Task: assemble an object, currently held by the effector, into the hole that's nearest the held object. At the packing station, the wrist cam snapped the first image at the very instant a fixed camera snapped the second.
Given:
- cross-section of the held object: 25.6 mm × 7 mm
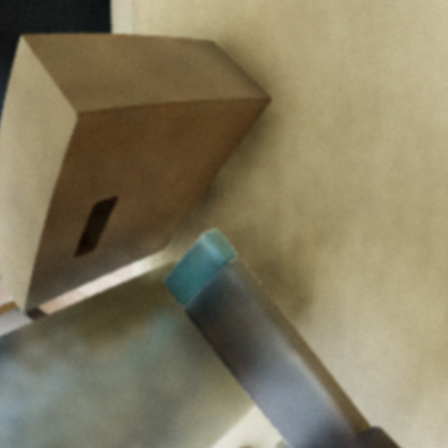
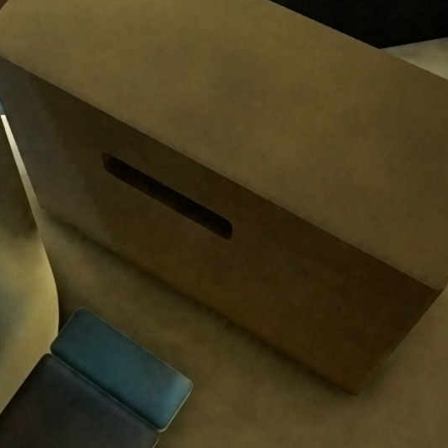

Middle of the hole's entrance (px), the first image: (94, 228)
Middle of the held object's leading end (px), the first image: (187, 254)
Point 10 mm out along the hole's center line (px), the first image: (112, 254)
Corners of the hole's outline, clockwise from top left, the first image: (94, 202), (120, 195), (94, 250), (72, 259)
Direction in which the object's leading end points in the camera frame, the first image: [-0.61, -0.78, 0.11]
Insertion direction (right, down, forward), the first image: [-0.61, -0.78, 0.12]
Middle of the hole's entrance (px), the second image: (165, 195)
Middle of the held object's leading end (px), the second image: (136, 345)
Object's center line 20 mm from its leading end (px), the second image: (74, 434)
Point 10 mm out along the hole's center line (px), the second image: (134, 239)
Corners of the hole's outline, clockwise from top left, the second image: (100, 149), (232, 222), (230, 242), (104, 170)
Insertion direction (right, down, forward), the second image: [0.58, -0.77, 0.26]
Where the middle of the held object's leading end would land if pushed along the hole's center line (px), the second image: (200, 250)
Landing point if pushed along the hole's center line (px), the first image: (144, 199)
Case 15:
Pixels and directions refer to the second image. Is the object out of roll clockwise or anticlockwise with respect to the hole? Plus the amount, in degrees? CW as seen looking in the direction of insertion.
Clockwise, 6 degrees
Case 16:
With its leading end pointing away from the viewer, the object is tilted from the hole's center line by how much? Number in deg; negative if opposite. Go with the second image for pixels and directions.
0
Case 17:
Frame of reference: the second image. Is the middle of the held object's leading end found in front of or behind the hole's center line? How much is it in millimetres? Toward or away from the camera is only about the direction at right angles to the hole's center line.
Behind, 14.4 mm
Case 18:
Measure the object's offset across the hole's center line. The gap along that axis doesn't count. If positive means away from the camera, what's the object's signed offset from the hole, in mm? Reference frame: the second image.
+14.4 mm
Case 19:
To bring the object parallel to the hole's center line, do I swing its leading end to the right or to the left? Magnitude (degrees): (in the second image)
Left, 1 degree
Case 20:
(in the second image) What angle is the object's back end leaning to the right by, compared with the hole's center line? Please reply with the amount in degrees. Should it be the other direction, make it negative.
-1
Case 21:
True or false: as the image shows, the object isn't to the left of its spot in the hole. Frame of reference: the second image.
True
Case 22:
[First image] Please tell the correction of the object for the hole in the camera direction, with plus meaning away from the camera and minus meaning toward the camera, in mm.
-4.3 mm
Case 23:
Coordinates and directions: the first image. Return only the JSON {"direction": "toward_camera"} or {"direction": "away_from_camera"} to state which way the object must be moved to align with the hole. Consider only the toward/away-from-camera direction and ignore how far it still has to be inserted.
{"direction": "toward_camera"}
